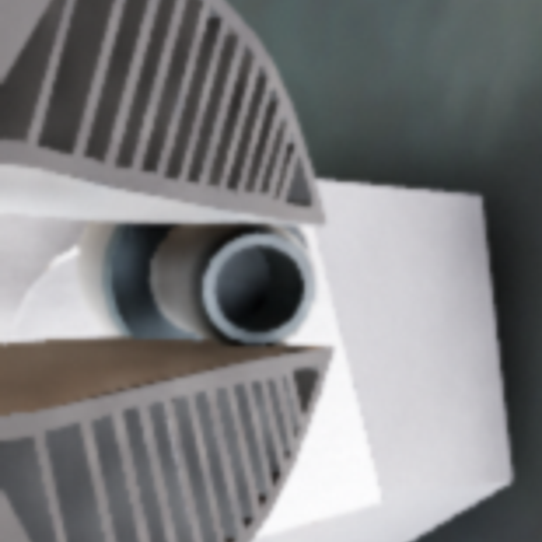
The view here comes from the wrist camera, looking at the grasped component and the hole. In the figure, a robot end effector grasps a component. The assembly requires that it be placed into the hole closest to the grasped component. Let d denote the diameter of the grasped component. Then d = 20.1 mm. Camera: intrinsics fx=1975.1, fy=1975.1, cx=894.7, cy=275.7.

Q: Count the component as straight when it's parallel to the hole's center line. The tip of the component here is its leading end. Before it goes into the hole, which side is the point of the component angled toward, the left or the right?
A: It's angled toward the left.
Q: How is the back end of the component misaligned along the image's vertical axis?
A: Tilted down
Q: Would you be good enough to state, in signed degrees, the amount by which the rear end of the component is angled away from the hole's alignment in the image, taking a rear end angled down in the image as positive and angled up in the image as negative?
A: +8.1°
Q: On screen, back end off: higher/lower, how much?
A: Lower, 8.1°
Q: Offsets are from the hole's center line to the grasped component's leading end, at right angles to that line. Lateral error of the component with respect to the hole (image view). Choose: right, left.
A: Right
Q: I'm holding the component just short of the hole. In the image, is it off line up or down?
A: up
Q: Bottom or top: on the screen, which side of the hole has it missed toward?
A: top
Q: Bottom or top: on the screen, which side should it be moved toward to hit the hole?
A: bottom
